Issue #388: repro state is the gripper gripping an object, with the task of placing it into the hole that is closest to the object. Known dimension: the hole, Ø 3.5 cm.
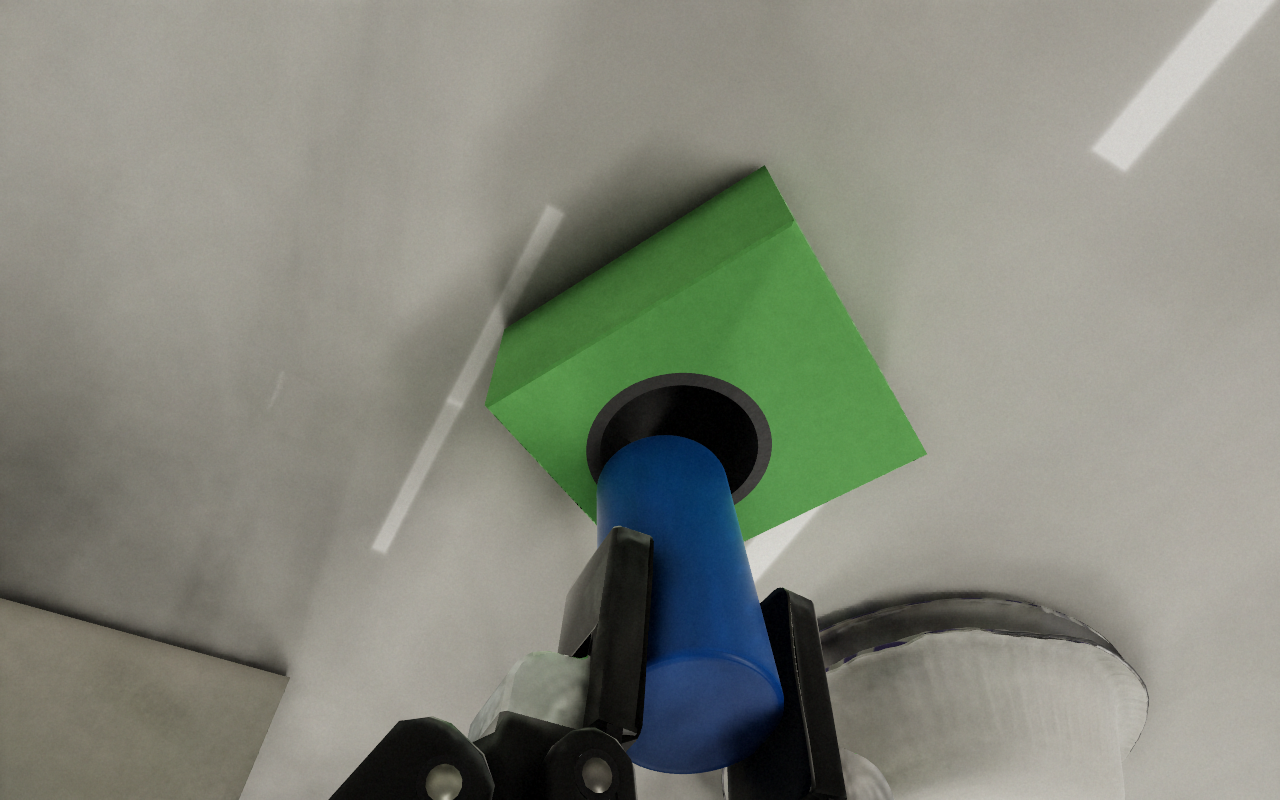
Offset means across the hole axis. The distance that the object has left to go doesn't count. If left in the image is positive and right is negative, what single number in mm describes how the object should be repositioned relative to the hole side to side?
-4.5 mm
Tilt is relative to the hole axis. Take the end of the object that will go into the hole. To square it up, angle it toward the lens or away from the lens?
Toward the lens
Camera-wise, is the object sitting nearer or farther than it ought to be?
farther
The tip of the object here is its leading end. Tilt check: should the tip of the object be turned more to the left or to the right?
right
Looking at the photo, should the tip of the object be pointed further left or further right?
It should be pointed further right.
